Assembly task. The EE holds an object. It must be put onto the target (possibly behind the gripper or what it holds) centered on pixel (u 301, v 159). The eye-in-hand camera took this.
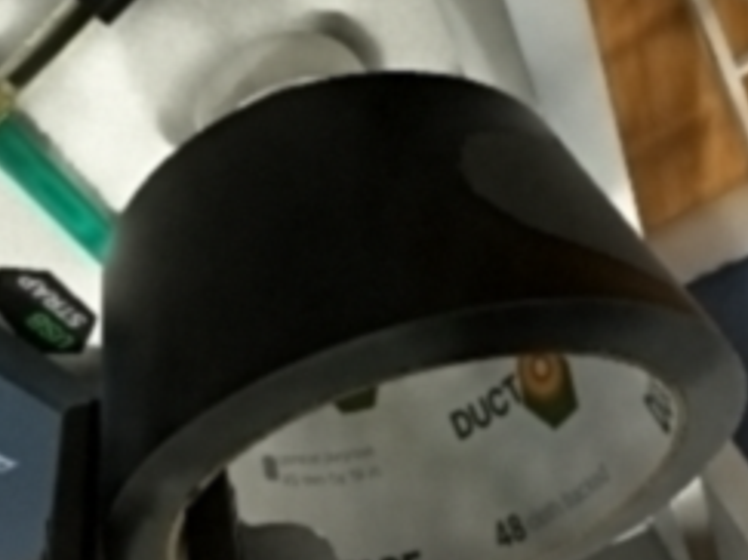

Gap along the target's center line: 37.3 mm

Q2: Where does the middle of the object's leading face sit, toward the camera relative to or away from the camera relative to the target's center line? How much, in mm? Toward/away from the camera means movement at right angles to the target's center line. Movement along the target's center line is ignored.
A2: Toward, 2.6 mm
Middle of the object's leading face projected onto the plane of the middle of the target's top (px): (301, 151)

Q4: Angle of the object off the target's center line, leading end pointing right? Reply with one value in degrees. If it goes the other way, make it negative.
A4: 1

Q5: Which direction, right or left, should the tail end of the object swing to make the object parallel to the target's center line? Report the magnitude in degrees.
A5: Right, 1°
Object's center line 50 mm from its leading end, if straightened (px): (437, 514)
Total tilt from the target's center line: 1°
